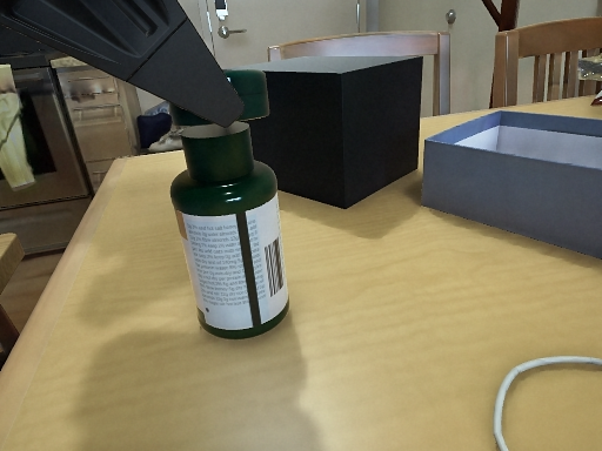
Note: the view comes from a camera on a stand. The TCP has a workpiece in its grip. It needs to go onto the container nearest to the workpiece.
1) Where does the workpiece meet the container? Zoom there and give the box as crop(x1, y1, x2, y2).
crop(140, 60, 290, 210)
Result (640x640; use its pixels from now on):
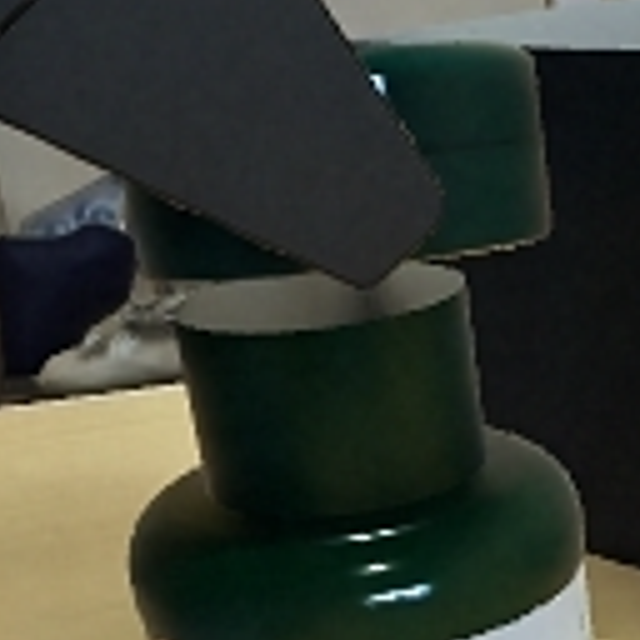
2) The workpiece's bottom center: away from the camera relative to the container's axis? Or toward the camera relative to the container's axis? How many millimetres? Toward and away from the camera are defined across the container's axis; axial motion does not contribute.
Can't tell exactly from this view: somewhere between 19 mm toward and 8 mm toward. A closer look or another angle would help.
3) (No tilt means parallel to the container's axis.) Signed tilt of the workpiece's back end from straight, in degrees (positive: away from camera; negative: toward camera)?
+8°
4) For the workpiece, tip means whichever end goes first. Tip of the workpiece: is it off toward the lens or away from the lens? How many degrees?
Toward the lens, 8°
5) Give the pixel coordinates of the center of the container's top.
(320, 294)
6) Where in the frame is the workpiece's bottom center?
(351, 257)
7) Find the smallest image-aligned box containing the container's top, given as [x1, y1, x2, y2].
[171, 261, 466, 332]
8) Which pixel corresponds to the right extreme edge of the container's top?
(466, 277)
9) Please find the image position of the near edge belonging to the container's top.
(324, 328)
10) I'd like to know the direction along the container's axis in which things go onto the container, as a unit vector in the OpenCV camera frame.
[0.07, 0.89, 0.44]
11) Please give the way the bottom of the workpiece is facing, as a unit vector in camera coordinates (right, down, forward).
[0.10, 0.94, 0.32]
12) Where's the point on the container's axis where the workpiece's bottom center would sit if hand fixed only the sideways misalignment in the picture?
(310, 233)
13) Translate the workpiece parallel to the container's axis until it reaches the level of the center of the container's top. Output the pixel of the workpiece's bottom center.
(361, 323)
